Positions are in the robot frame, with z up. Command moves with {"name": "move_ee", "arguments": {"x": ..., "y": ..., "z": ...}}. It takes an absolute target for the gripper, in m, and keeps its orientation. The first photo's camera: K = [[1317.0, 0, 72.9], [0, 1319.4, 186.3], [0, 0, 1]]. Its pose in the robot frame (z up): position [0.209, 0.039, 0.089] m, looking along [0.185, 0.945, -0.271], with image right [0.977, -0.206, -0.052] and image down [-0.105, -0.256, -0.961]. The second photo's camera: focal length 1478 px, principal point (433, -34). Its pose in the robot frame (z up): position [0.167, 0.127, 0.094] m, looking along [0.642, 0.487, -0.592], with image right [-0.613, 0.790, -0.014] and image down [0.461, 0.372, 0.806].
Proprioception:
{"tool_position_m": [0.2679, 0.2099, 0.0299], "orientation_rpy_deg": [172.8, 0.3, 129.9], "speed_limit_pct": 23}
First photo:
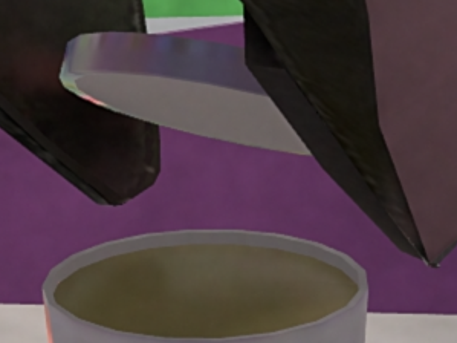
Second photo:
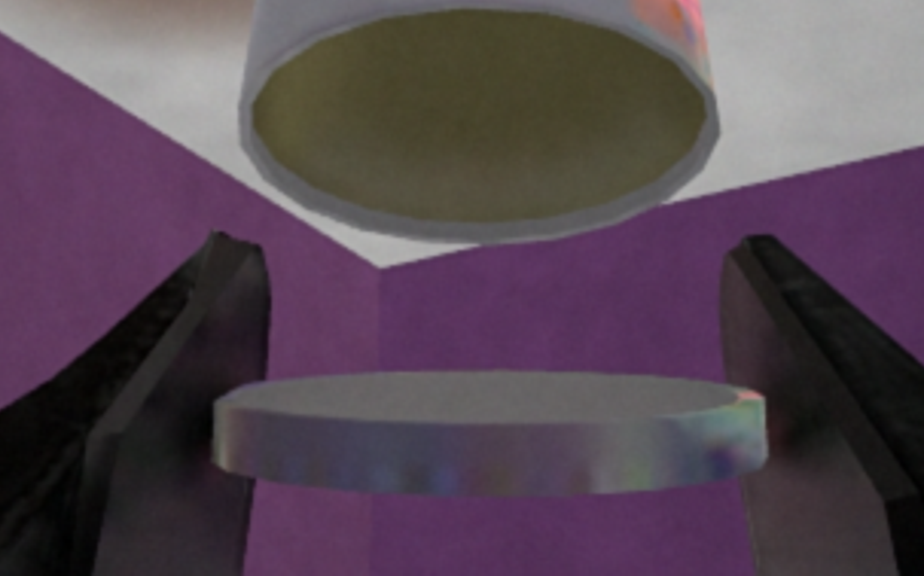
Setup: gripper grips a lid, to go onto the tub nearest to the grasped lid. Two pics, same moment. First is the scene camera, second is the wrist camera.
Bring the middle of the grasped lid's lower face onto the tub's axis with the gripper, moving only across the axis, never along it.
{"name": "move_ee", "arguments": {"x": 0.2617, "y": 0.2040, "z": 0.0299}}
